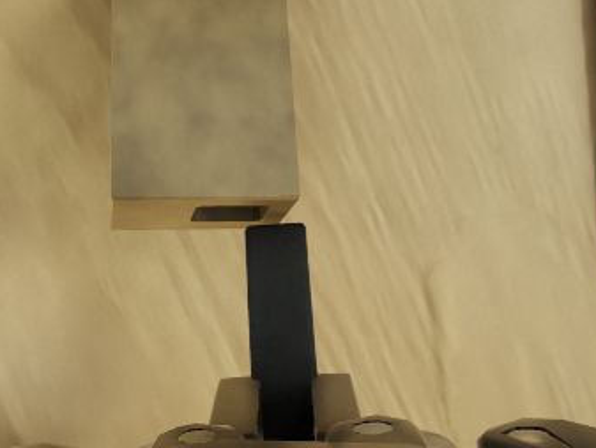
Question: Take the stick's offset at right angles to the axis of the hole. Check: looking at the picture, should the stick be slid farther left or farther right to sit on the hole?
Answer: Farther left
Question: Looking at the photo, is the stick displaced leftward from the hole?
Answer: No
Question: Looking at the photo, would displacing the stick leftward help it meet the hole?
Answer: Yes
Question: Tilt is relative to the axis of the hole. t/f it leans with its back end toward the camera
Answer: true
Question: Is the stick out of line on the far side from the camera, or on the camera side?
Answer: On the far side from the camera, 4.9 mm.
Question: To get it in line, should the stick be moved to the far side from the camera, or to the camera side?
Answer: To the camera side, 4.9 mm.
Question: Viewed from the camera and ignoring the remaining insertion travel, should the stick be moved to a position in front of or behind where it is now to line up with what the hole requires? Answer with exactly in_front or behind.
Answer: in_front
